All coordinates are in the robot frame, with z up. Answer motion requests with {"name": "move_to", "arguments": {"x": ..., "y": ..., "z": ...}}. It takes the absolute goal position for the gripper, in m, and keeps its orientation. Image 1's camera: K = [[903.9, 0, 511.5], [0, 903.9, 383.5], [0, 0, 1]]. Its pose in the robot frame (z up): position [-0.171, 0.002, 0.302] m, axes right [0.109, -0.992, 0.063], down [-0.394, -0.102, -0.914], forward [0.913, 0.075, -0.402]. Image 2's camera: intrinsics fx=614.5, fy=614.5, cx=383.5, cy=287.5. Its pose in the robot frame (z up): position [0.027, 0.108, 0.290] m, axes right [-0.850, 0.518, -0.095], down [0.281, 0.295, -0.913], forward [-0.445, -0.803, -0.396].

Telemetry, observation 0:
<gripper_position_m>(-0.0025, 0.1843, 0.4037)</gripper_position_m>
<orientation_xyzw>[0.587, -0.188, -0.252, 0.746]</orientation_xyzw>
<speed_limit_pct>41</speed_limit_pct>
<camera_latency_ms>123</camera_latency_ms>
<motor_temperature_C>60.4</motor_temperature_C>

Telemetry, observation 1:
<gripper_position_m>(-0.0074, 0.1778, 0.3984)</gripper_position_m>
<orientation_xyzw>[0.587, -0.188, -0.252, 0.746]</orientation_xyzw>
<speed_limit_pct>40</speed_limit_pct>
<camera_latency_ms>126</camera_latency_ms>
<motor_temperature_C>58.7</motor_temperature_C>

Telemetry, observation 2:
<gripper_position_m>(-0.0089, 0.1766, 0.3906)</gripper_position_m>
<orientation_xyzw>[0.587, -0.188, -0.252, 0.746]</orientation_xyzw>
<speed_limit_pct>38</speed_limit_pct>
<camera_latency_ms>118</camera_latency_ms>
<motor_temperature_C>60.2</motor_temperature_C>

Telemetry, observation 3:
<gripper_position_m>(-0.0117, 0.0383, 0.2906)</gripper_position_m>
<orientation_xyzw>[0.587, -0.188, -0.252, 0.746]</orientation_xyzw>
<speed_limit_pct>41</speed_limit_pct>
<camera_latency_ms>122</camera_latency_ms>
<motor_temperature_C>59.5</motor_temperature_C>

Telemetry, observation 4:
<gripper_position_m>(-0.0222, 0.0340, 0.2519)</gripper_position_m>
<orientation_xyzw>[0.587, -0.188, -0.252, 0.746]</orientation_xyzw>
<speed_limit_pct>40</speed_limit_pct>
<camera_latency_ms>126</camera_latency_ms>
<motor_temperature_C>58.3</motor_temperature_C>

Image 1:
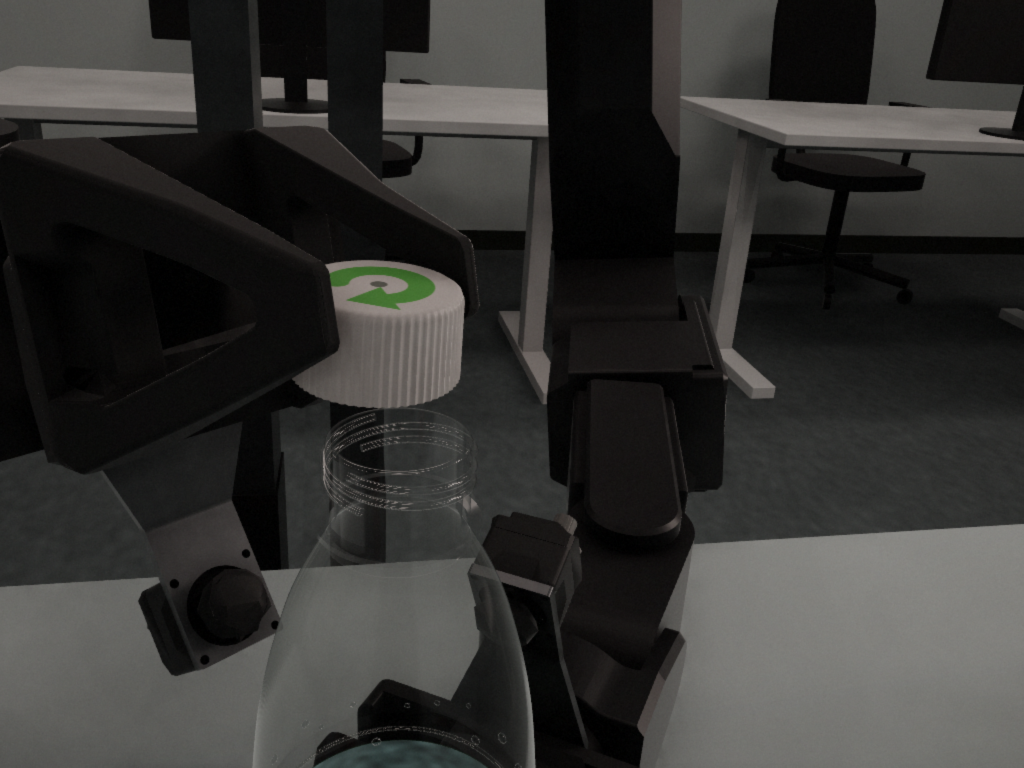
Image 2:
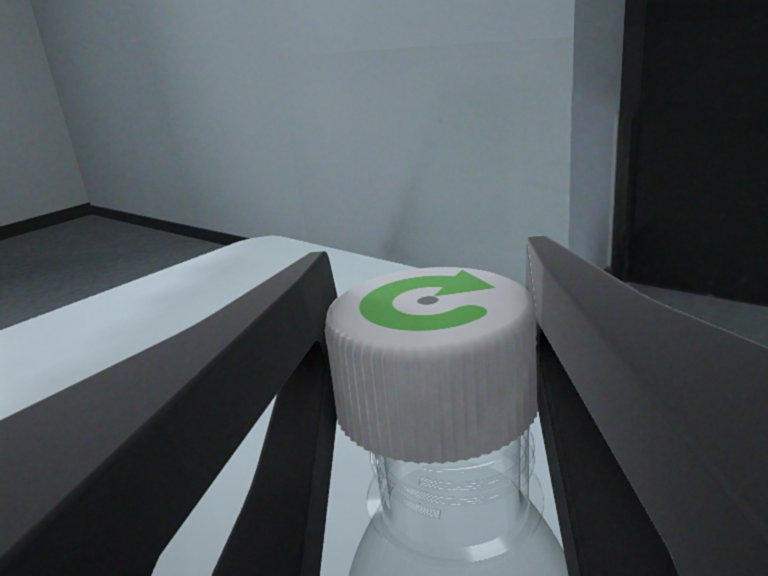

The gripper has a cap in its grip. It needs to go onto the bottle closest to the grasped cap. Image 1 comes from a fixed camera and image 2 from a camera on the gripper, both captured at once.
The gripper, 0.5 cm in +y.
{"name": "move_to", "arguments": {"x": -0.0222, "y": 0.0390, "z": 0.2519}}
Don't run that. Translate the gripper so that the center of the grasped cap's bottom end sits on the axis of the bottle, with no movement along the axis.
{"name": "move_to", "arguments": {"x": -0.0287, "y": 0.0278, "z": 0.2519}}
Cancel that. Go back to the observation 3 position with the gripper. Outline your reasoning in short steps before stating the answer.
Now at (-0.0222, 0.0340, 0.2519)
Move by (0.0105, 0.0043, 0.0387)
x: -0.0222 + 0.0105 = -0.0117
y: 0.0340 + 0.0043 = 0.0383
z: 0.2519 + 0.0387 = 0.2906
Answer: {"name": "move_to", "arguments": {"x": -0.0117, "y": 0.0383, "z": 0.2906}}
